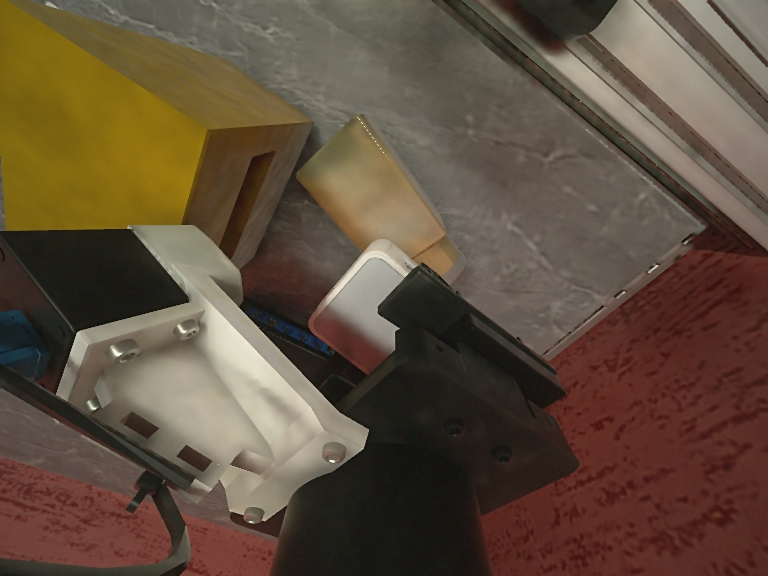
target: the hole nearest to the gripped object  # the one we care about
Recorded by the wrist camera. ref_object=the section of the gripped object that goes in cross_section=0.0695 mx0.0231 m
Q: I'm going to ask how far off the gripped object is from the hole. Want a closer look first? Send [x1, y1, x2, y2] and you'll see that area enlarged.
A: [150, 90, 470, 410]
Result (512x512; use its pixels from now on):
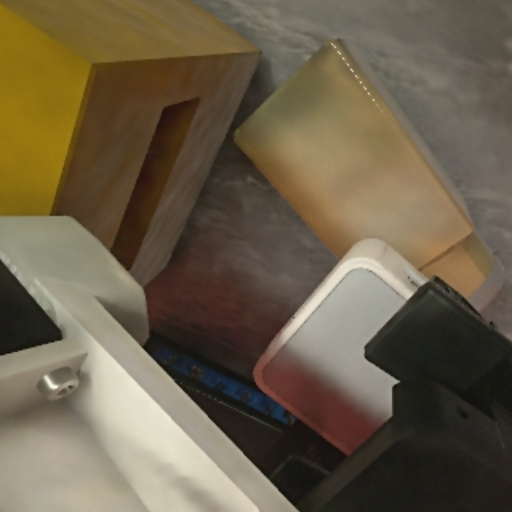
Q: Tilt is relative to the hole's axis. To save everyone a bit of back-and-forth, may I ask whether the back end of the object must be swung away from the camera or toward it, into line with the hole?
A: Away
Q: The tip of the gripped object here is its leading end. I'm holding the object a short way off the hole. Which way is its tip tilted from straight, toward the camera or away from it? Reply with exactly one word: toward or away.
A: away
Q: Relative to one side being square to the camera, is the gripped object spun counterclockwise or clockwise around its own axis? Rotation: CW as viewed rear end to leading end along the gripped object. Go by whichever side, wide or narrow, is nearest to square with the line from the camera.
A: counterclockwise
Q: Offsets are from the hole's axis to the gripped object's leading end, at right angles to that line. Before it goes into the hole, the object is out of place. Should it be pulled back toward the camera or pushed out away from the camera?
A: Pulled back
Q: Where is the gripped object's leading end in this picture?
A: (304,304)
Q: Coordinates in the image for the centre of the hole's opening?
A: (145,202)
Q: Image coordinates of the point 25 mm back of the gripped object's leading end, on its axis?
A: (357,347)
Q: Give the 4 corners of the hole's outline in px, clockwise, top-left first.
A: (163,106), (202,96), (132,268), (92,300)
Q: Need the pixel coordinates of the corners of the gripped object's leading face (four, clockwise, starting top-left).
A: (361,235), (349,255), (249,371), (269,342)
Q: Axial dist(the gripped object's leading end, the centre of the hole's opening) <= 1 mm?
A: no
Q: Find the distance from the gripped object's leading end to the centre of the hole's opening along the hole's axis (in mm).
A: 61.4 mm
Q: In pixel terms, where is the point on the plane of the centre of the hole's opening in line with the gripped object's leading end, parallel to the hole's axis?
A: (144,210)
